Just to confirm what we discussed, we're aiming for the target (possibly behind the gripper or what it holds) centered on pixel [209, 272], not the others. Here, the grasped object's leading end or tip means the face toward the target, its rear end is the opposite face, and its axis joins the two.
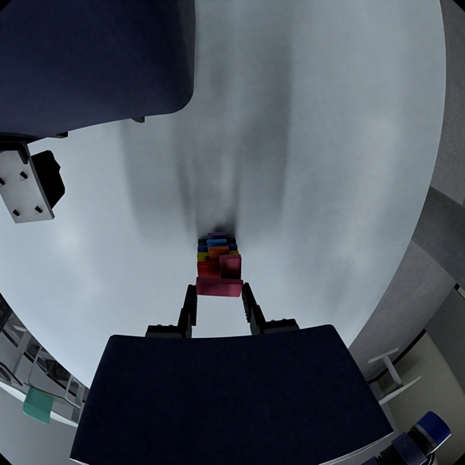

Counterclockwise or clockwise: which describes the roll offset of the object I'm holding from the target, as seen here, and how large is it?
Clockwise, 9°.

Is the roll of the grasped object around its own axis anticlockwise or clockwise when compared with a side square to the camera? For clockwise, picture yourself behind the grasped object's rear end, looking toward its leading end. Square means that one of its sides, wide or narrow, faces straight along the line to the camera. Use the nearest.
Clockwise

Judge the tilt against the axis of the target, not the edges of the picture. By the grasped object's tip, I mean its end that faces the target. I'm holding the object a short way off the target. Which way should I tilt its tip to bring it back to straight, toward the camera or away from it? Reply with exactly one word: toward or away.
away

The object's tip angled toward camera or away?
toward

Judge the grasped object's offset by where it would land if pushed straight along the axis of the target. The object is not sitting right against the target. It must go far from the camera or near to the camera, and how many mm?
Near to the camera, by 2.6 mm.

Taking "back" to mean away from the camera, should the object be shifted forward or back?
forward

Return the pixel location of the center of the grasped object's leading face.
(218, 284)

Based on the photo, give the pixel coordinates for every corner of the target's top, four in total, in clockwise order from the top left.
(196, 265), (220, 264), (221, 279), (198, 280)

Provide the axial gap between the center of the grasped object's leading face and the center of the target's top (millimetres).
15.1 mm

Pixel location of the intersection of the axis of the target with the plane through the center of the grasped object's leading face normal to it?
(209, 283)

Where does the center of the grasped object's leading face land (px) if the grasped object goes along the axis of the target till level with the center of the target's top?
(217, 274)
